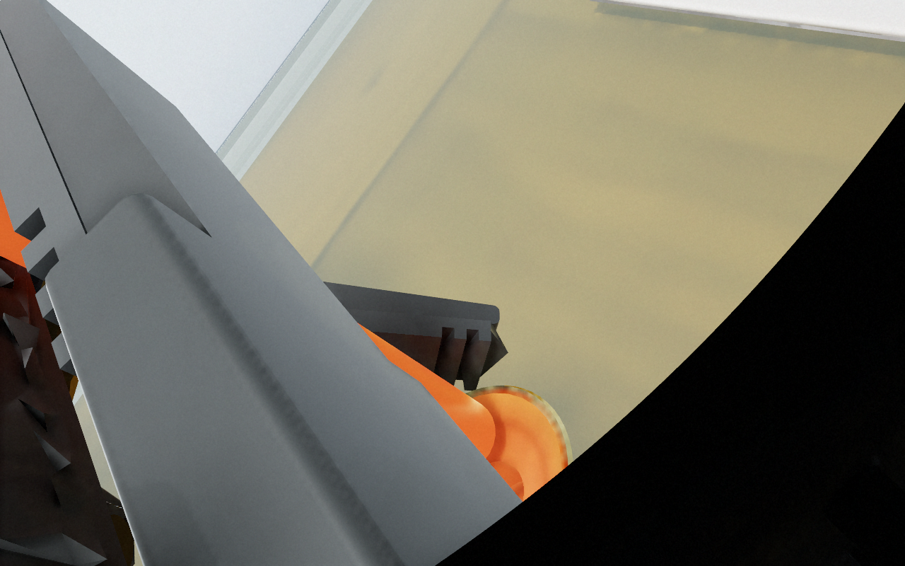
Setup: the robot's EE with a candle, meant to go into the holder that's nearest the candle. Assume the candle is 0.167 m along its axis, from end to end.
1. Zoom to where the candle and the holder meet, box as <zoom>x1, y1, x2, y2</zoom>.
<zoom>320, 106, 780, 566</zoom>
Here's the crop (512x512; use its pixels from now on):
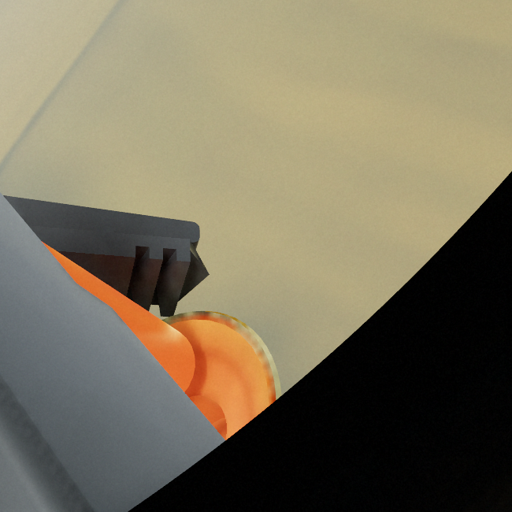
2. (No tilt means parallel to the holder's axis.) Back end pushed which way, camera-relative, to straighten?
Away from the camera.
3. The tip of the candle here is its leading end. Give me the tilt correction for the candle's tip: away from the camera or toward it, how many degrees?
Toward the camera, 16°
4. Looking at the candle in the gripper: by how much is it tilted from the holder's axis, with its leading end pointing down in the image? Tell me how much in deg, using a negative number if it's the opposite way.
-1
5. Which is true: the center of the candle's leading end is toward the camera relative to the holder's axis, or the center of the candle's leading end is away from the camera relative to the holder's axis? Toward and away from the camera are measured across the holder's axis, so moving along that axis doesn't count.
away
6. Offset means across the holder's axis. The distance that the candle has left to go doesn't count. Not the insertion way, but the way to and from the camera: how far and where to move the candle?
5.1 mm closer to the camera
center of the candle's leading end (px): (160, 368)
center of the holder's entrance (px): (169, 425)
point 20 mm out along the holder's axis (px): (74, 373)
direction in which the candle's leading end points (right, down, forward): [0.43, 0.38, 0.82]
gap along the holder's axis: 1.9 mm
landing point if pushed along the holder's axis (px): (168, 373)
